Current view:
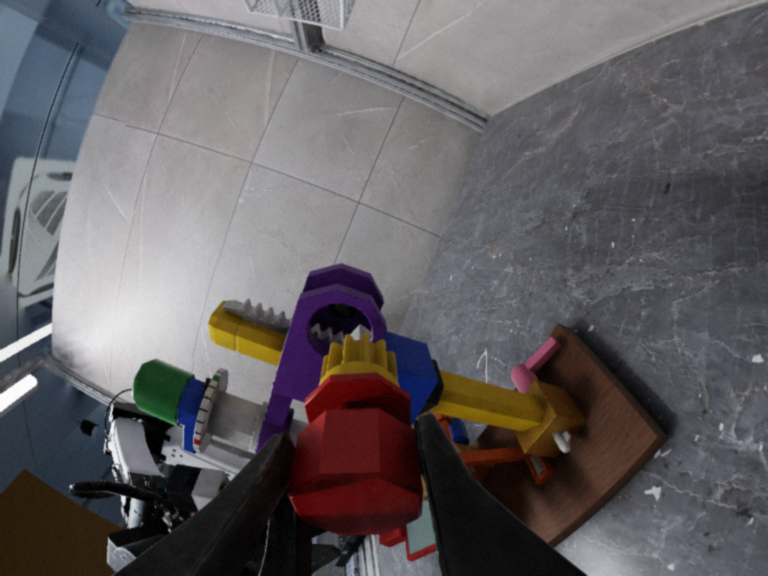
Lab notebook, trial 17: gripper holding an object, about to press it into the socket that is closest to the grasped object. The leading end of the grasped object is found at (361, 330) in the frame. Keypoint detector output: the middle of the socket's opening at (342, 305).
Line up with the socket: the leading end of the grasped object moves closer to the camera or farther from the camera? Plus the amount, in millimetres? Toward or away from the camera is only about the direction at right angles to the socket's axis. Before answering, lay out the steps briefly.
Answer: Leading end at (361, 330), socket at (342, 305)
Gap along the axis ≈ 32.3 mm
Pushed straight in, it lands at (361, 298)
Its miss has a component of 8.6 px closer to the camera
Scale that way ≈ 1.77 px/mm
Offset = 8.6 / 1.77 = 4.9 mm
Answer: 4.9 mm farther
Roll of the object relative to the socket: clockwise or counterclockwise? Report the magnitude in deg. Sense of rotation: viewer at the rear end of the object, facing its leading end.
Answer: 19° clockwise
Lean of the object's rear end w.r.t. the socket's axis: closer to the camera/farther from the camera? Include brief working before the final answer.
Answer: If it were straight, the object would be seen about 30° from end-on
It's seen about 32° from end-on
Its rear end leans 32 - 30 = 2° farther from the camera, so its leading end points closer to the camera
Answer: farther
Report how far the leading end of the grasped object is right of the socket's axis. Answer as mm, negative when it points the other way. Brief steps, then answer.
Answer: Leading end at (361, 330), socket at (342, 305)
Gap along the axis ≈ 32.3 mm
Pushed straight in, it lands at (361, 298)
Its miss has a component of 17.7 px right
Scale that way ≈ 1.96 px/mm
Offset = 17.7 / 1.96 = 9.0 mm
Answer: 9.0
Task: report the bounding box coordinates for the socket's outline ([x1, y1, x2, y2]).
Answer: [333, 297, 352, 314]
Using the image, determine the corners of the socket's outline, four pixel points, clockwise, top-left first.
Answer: (338, 297), (352, 302), (347, 314), (333, 309)
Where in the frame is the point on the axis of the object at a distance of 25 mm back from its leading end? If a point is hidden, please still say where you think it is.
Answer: (359, 366)
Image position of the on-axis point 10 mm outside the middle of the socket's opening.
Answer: (342, 314)
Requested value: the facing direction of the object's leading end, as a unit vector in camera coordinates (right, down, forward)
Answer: [-0.04, -0.43, 0.90]
